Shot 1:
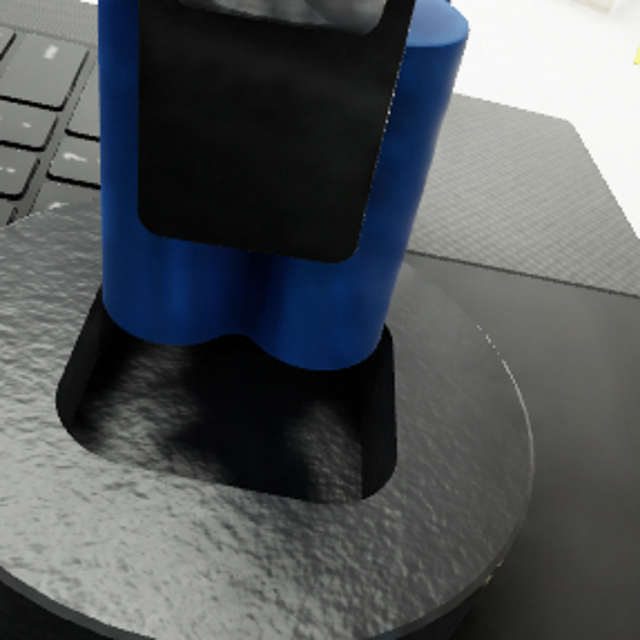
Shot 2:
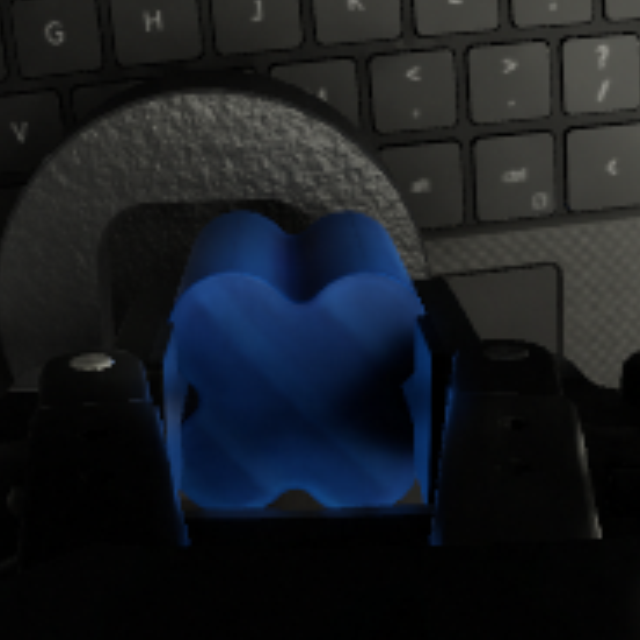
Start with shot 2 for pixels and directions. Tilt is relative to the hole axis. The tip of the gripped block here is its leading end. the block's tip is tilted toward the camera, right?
no
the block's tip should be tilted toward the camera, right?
yes
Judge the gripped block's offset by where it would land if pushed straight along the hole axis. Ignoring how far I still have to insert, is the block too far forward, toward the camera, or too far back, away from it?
It's too far forward.
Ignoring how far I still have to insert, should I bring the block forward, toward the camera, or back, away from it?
I should bring it back.
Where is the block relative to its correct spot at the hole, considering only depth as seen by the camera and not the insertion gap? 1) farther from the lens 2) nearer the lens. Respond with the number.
2
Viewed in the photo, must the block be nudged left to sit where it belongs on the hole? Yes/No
Yes
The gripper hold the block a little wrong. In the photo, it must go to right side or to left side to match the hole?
Left side
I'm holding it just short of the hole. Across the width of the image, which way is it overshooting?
To the right.
